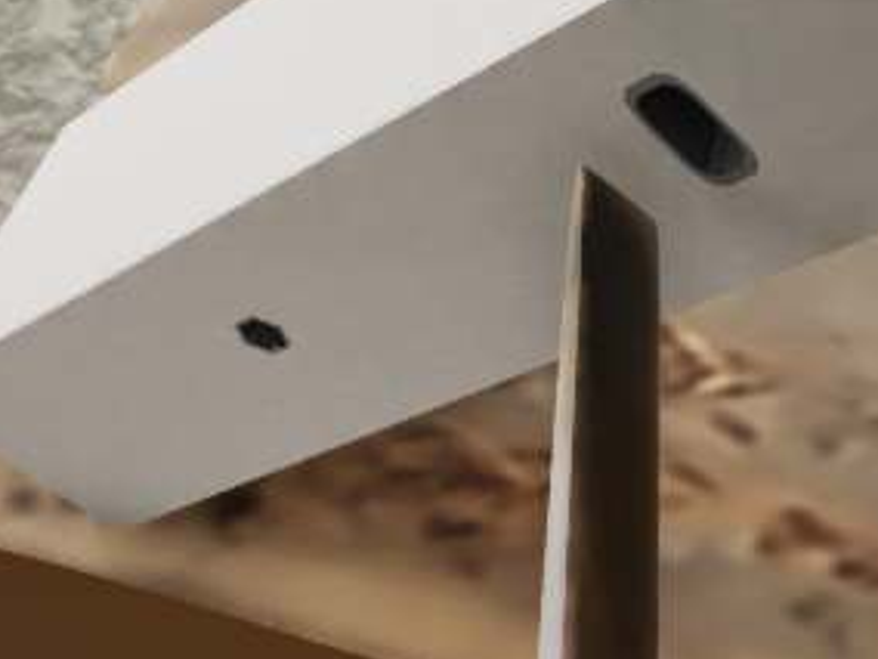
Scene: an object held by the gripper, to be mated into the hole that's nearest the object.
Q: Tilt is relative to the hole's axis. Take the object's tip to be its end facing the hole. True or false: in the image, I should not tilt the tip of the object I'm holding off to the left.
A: True
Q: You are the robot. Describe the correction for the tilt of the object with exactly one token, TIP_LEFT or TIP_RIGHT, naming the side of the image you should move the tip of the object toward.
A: TIP_RIGHT
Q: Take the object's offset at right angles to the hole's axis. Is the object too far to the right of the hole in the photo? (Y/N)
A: N
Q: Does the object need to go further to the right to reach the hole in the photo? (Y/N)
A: Y
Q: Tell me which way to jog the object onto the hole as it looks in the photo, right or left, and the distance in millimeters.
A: Right, 4 millimeters
